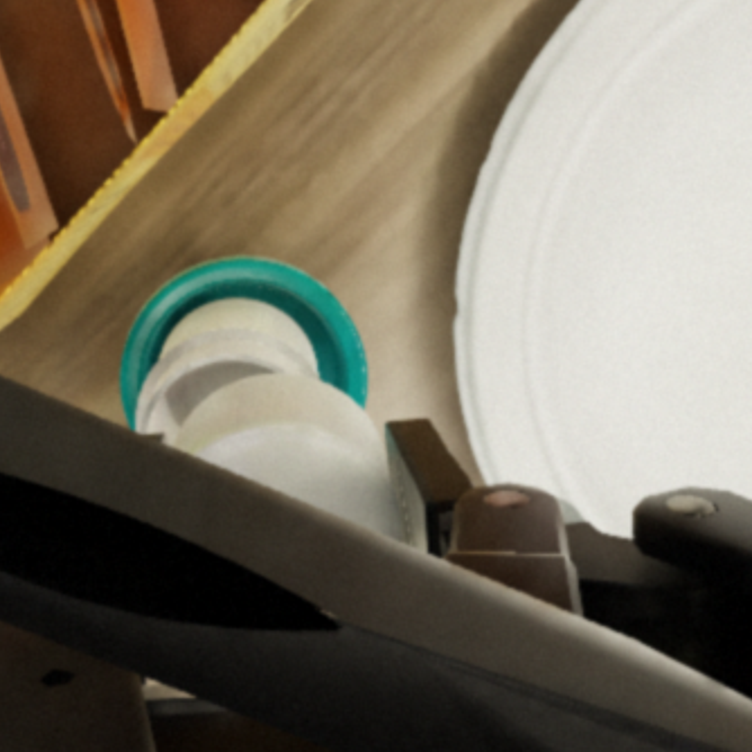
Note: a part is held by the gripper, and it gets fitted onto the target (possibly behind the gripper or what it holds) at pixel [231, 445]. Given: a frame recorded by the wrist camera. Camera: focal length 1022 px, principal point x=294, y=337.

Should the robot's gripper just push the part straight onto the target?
No. Tilt the part's back end 7 degrees to the near side, pivoting on its leading end. Move the part 7.4 mm left and 1.1 mm to the near side. Then guide it straight on.
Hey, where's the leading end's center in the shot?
x=277, y=474
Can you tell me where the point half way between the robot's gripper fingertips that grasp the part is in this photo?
x=279, y=489
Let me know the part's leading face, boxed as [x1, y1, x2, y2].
[169, 372, 384, 569]
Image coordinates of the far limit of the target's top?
x=226, y=534
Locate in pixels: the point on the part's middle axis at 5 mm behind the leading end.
x=278, y=489
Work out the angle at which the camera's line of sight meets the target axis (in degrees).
18
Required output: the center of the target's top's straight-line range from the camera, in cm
16.4 cm
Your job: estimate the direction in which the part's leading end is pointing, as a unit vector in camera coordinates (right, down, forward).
[-0.04, -0.32, 0.95]
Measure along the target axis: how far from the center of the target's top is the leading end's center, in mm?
9.4 mm
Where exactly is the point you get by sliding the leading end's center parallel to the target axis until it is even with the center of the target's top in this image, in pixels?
x=277, y=454
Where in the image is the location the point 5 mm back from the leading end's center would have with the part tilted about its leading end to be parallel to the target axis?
x=277, y=485
